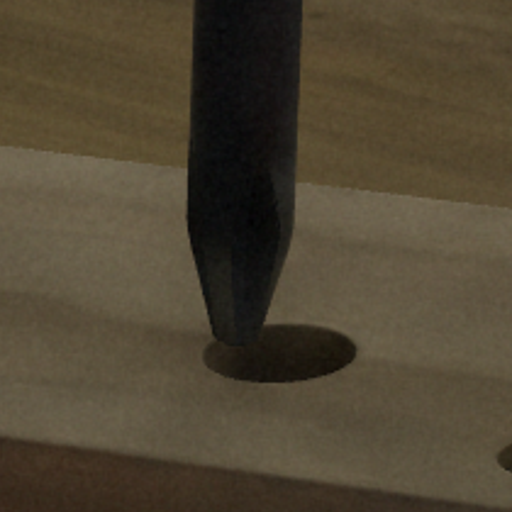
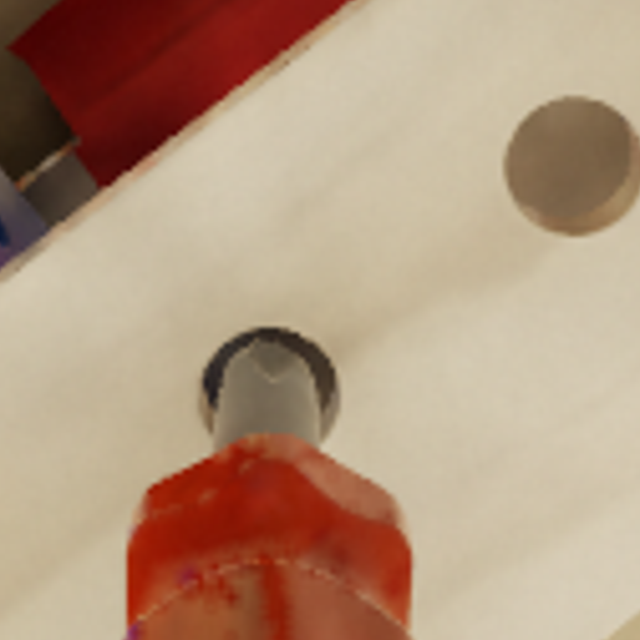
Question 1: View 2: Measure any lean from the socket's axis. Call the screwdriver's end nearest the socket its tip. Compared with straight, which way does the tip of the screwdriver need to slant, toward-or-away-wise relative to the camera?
Away from the camera
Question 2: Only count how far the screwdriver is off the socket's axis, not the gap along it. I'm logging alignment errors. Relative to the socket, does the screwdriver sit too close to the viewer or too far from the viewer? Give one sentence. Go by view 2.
It sits too close to the viewer.
